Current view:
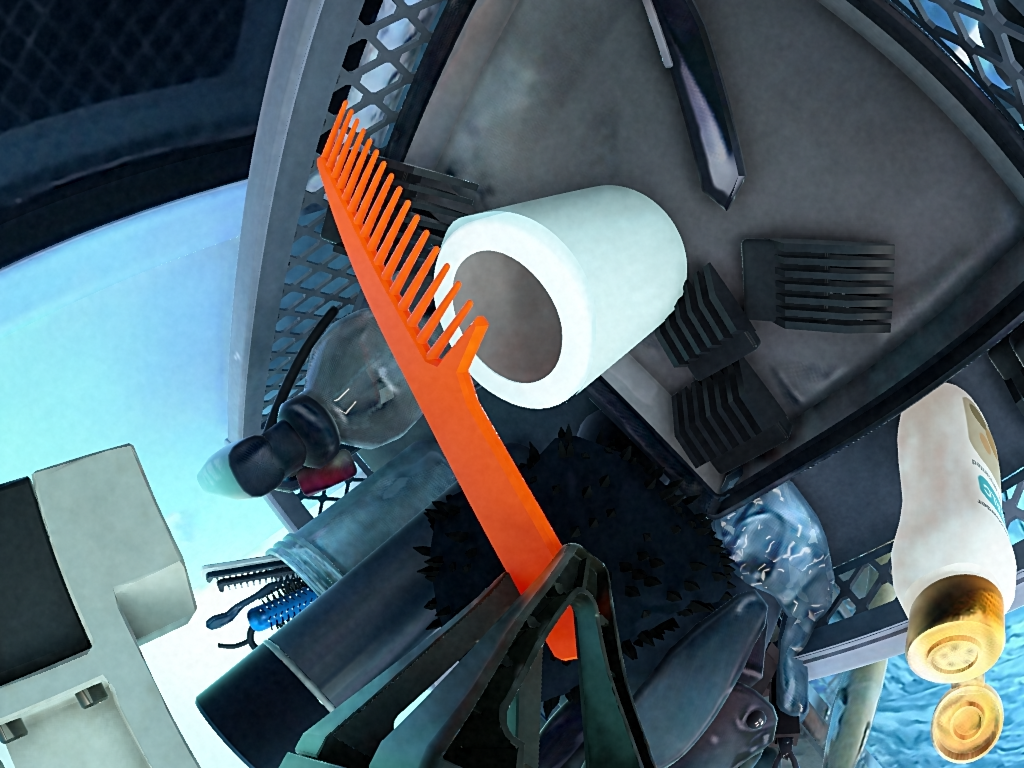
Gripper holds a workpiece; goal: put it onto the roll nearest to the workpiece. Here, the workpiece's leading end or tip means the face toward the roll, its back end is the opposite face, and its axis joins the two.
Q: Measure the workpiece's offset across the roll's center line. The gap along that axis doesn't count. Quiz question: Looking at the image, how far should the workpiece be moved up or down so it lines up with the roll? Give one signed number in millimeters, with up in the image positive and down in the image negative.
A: -5.1 mm

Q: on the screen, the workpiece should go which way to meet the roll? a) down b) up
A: a

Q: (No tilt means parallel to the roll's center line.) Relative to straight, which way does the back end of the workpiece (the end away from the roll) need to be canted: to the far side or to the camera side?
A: Camera side

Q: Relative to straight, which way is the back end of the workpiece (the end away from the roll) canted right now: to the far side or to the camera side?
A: Far side

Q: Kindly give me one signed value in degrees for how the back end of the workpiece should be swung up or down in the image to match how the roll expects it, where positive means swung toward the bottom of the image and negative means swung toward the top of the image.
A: +15°

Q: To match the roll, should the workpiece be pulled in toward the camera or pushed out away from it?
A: Pushed out

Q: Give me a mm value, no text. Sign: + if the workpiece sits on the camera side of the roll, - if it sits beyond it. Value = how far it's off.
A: 1.7
